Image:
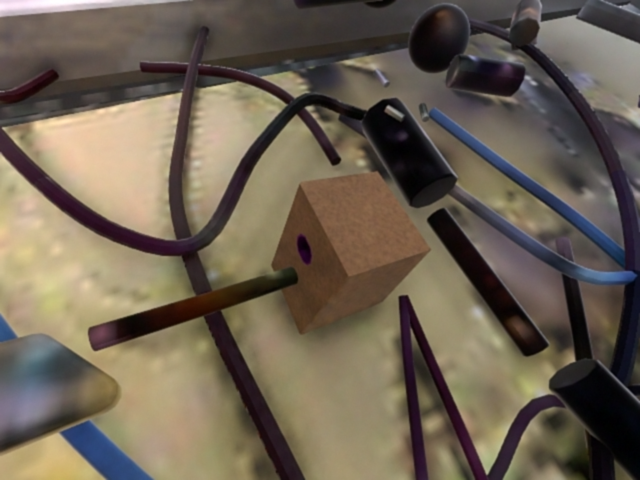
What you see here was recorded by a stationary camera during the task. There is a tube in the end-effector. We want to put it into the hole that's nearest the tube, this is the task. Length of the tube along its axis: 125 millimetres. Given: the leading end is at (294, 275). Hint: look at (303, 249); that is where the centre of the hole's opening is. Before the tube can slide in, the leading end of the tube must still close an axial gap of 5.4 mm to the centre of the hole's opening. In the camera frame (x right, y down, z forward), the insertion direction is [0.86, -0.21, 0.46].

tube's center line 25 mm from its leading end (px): (198, 303)
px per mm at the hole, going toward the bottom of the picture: 3.5
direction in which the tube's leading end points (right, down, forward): [0.86, -0.21, 0.47]
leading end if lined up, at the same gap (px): (286, 253)
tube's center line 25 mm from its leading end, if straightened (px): (198, 303)
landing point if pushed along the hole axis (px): (311, 270)
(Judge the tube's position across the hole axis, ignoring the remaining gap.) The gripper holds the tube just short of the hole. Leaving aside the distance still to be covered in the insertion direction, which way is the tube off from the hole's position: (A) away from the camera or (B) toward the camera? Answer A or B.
B
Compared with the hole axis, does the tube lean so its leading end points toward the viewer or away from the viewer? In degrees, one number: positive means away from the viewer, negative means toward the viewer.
0
